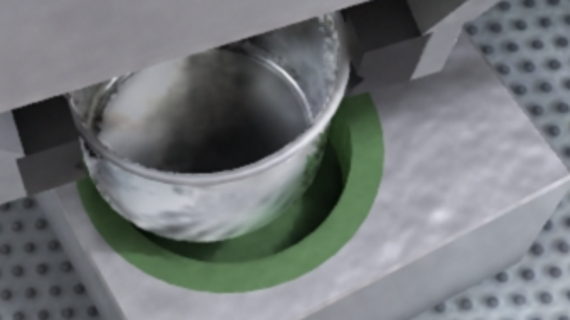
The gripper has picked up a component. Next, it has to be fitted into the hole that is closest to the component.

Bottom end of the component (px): (202, 139)
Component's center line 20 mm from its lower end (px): (199, 69)
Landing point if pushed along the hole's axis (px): (203, 155)
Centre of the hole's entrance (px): (225, 149)
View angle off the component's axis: 31 degrees

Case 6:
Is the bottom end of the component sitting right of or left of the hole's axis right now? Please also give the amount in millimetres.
Left, 3.8 mm

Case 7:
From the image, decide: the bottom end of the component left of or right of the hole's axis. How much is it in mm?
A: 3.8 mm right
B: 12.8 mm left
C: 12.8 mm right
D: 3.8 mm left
D
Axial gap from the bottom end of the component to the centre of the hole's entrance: 5.8 mm
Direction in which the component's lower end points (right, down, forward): [0.15, 0.39, 0.91]

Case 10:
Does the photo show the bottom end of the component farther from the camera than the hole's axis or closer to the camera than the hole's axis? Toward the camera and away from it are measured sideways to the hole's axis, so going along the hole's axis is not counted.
Closer

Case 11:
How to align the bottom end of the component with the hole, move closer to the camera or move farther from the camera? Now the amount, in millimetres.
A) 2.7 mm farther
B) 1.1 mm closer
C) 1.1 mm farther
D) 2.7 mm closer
C
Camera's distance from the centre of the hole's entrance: 20.0 cm

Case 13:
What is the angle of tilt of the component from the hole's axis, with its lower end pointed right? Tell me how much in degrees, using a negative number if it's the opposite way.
1

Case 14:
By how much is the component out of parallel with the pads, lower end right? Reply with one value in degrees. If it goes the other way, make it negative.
0

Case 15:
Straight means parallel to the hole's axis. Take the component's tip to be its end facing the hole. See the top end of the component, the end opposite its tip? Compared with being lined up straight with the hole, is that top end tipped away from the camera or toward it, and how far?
Away from the camera, 4 degrees.

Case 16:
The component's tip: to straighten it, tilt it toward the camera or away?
Away, by 4°.
